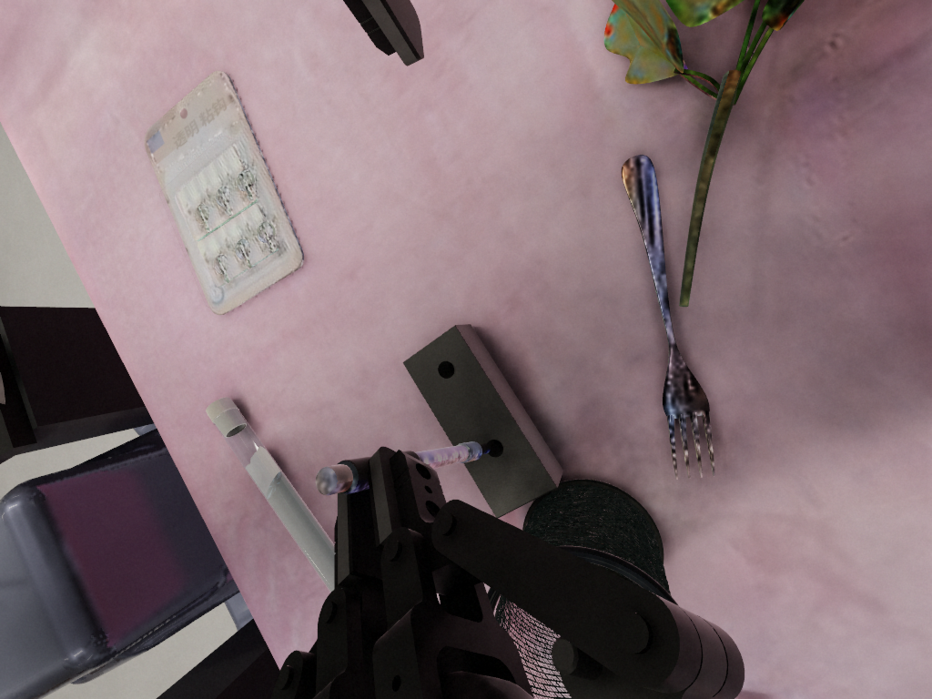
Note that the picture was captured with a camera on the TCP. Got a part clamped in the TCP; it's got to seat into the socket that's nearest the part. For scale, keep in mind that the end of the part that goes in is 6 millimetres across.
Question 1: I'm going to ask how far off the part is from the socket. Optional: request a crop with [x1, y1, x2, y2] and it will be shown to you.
[430, 410, 530, 510]
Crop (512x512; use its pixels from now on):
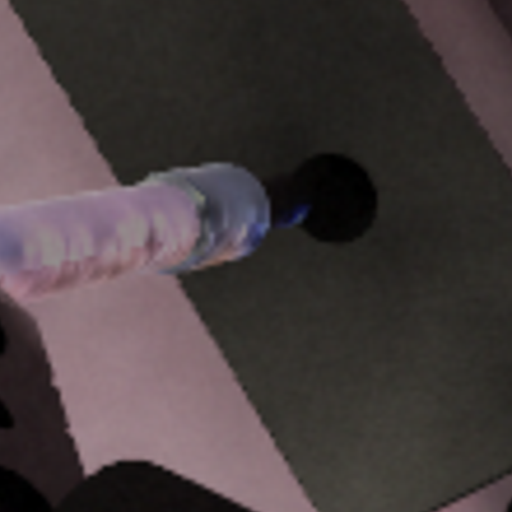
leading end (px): [289, 198]
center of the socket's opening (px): [332, 198]
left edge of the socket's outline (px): [287, 194]
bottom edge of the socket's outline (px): [332, 244]
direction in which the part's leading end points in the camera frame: [0.39, 0.14, 0.91]
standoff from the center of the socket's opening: 2 mm
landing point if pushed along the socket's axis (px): [294, 193]
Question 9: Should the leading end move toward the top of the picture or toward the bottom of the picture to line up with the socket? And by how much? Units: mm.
0 mm
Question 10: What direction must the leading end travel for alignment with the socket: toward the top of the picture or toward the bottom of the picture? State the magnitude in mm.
0 mm
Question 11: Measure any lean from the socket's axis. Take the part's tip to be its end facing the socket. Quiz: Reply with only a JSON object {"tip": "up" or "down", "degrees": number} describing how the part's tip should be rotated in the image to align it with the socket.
{"tip": "up", "degrees": 12}
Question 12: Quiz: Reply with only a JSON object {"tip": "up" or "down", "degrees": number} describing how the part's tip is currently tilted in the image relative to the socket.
{"tip": "down", "degrees": 12}
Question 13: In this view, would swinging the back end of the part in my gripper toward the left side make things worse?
Yes
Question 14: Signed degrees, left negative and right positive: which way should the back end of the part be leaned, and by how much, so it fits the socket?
+4°
